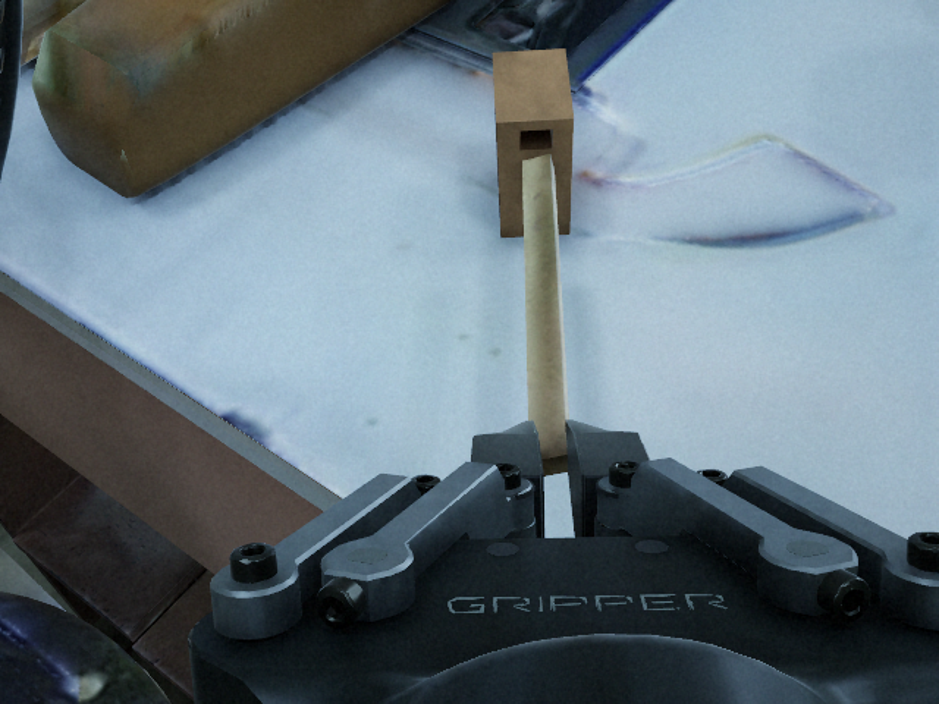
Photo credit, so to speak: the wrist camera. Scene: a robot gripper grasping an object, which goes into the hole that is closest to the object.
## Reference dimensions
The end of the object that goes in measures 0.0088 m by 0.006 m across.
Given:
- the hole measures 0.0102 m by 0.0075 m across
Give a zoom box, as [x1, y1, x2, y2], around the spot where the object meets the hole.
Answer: [420, 60, 600, 240]
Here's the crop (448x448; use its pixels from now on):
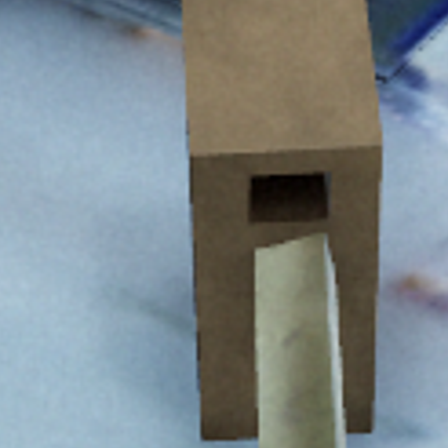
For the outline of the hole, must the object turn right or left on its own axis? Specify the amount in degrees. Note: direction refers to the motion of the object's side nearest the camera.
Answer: Right, 15°
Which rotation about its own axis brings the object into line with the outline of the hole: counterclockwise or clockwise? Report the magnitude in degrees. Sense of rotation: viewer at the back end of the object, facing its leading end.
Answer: Clockwise, 15°
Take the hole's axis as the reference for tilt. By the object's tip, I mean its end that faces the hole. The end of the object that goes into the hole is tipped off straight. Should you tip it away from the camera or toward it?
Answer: toward
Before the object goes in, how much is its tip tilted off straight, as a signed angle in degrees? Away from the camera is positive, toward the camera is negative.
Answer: +5°
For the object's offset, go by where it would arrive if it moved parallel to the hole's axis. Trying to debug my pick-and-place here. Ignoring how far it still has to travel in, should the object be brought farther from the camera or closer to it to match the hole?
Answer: Farther
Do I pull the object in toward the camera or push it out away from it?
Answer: Push it out away from the camera, 2 mm.
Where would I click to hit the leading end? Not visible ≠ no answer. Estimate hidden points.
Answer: (294, 261)
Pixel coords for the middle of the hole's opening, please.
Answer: (289, 198)
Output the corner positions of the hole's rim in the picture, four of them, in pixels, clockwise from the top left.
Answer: (247, 176), (331, 172), (331, 219), (248, 224)
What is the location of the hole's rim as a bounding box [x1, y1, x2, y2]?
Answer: [247, 172, 331, 224]
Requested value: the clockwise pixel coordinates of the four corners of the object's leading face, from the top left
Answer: (252, 249), (324, 232), (336, 272), (266, 289)
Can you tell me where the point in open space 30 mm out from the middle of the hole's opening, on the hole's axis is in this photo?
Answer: (304, 365)
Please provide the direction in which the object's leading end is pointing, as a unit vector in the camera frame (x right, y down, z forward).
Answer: [0.02, -0.72, 0.69]
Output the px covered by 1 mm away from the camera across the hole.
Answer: 6.4
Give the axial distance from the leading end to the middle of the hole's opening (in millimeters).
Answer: 14 mm
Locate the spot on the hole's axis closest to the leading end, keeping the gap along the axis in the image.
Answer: (296, 276)
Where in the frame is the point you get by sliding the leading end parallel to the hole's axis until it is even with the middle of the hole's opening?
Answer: (288, 183)
